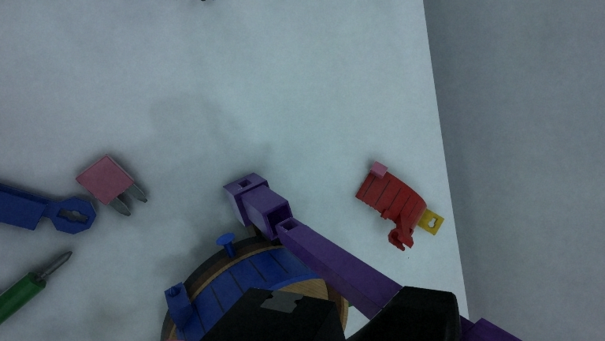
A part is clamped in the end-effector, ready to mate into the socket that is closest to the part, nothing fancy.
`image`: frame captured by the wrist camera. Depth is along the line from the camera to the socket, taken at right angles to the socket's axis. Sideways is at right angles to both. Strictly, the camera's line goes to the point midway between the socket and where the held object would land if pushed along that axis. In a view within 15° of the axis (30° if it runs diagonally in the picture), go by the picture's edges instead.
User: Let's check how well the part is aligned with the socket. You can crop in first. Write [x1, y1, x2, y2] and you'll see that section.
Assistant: [240, 180, 340, 280]
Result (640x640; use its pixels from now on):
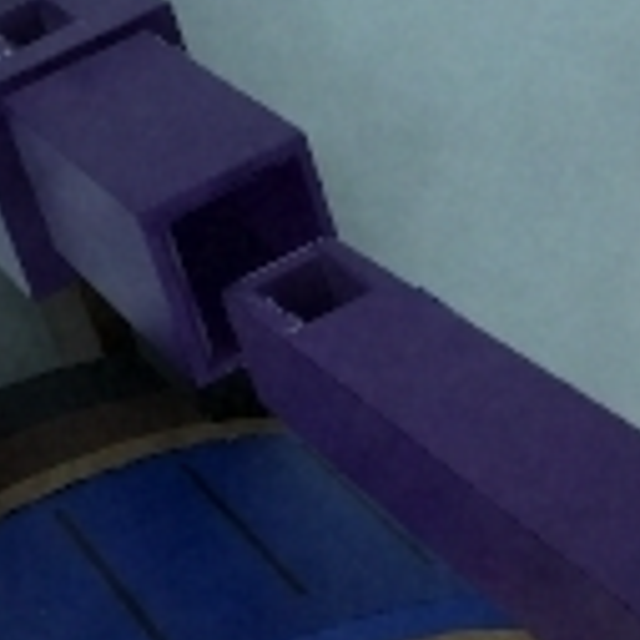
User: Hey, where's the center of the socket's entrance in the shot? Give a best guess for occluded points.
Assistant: (252, 260)
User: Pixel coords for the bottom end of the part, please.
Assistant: (278, 305)
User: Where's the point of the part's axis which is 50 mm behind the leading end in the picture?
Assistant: (463, 442)
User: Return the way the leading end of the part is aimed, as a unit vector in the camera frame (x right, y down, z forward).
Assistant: [-0.44, -0.13, 0.89]
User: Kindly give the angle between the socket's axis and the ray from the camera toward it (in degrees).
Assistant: 33°
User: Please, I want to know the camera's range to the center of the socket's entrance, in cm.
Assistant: 27.6 cm
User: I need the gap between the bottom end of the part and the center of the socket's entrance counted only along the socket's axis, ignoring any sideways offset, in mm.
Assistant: 10.9 mm
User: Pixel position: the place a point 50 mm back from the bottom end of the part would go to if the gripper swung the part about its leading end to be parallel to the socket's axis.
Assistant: (486, 475)
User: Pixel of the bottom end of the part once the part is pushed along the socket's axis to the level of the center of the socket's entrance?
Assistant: (242, 274)
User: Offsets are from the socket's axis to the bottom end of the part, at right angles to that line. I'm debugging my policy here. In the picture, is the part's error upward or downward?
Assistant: Downward
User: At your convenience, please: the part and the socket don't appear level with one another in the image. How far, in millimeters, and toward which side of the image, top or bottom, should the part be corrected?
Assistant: Toward the top, 2.4 mm
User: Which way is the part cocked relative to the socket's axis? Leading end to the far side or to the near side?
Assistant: far side
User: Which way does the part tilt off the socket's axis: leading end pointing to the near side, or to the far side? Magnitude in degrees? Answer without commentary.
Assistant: far side, 6°
